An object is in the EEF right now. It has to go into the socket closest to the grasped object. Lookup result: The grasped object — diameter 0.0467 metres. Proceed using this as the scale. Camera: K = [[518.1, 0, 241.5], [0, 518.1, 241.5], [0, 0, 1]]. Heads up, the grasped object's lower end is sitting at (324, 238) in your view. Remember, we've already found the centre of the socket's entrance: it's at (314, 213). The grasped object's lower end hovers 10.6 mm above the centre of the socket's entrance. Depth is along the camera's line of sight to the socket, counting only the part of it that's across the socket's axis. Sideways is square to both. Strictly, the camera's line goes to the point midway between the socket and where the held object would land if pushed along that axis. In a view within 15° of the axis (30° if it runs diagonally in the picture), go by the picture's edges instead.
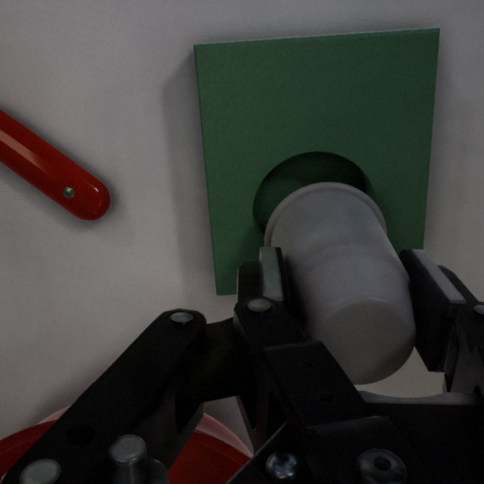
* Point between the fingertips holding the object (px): (338, 274)
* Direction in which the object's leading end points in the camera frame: [0.01, -0.39, 0.92]
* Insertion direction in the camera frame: [-0.01, -0.38, 0.92]
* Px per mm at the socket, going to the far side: 2.3
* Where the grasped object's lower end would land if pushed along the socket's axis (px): (320, 228)

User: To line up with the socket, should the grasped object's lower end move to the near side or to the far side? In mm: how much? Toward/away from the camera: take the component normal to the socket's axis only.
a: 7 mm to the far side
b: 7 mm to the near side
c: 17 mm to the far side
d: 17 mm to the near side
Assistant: b

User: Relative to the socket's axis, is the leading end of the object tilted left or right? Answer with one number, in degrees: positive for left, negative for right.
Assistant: -1
